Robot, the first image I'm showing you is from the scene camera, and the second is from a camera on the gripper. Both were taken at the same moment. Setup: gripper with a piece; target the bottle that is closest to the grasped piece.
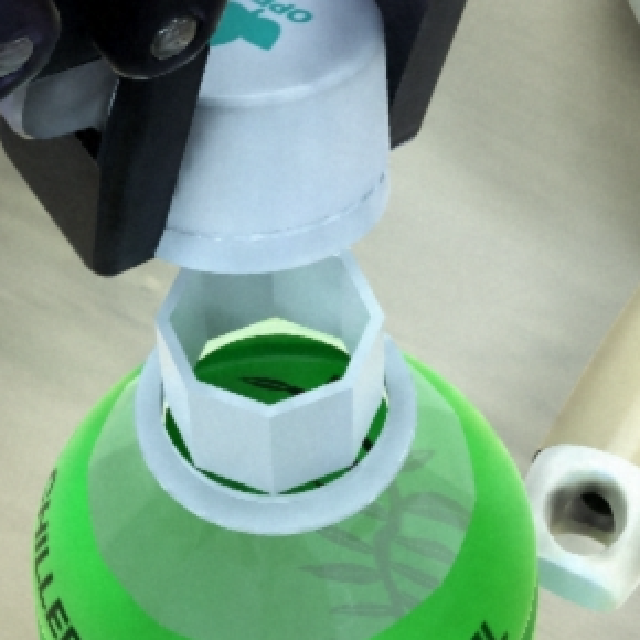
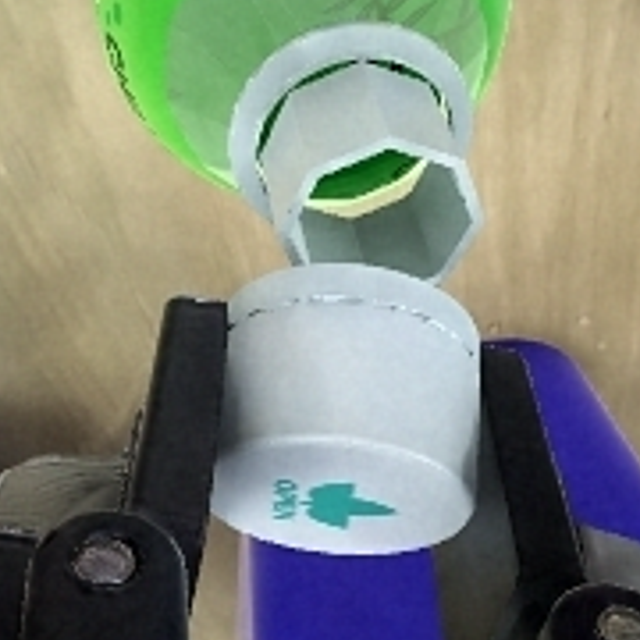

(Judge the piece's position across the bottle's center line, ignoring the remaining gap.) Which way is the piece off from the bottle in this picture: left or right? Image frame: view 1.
left

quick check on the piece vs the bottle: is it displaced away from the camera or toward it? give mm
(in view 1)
away from the camera, 9.5 mm

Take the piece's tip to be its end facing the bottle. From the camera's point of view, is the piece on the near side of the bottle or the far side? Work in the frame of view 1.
The far side.

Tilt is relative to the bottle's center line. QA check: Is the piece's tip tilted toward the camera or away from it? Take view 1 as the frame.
The tip is tilted 20.7° toward the camera.

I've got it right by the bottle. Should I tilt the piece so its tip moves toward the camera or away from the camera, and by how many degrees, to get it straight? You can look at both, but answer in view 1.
Tip away from the camera, 20.7°

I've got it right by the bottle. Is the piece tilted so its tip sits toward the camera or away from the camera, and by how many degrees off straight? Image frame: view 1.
Tip toward the camera, 20.7°
